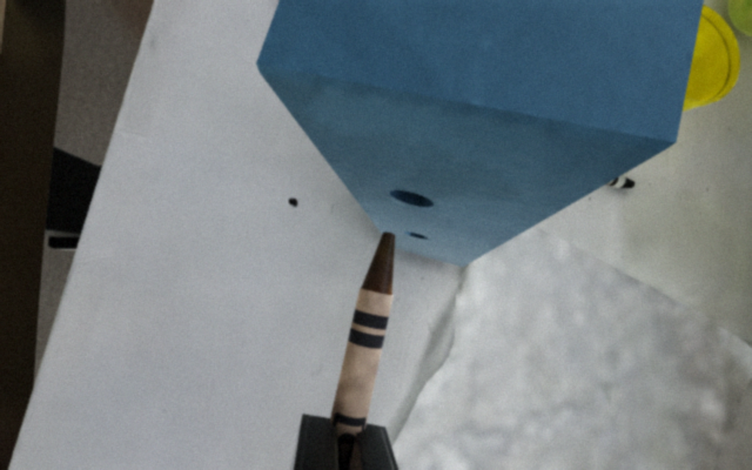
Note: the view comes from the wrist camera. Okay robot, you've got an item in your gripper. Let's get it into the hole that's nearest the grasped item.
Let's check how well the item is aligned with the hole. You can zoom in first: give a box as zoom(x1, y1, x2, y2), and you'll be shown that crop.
zoom(310, 130, 560, 380)
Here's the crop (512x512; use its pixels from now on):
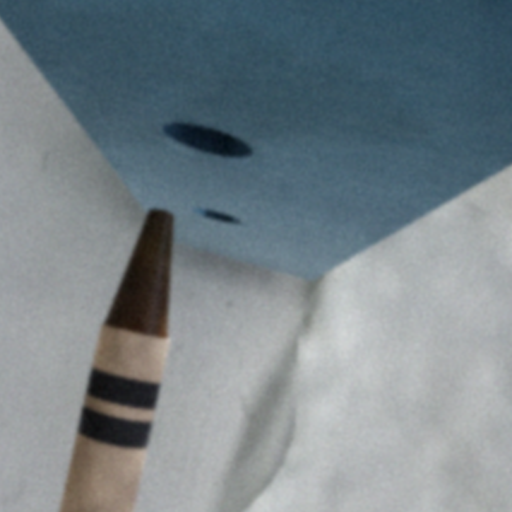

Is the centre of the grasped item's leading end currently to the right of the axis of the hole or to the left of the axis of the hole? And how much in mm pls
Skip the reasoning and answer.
3 mm left

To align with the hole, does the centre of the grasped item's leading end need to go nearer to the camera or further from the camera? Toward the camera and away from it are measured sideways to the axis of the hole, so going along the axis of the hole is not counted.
Nearer

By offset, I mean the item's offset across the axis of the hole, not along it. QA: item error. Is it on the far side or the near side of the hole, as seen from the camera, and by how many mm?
Far side, 8 mm

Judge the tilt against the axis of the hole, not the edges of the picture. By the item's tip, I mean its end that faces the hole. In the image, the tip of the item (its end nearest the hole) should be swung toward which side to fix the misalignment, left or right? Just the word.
right
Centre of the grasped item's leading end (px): [162, 211]
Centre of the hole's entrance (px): [206, 140]
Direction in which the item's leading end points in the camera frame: [0.22, -0.97, 0.13]

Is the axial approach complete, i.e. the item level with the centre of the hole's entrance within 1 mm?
No
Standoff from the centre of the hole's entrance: 7 mm
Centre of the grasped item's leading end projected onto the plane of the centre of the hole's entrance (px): [179, 151]
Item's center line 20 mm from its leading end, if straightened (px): [110, 385]
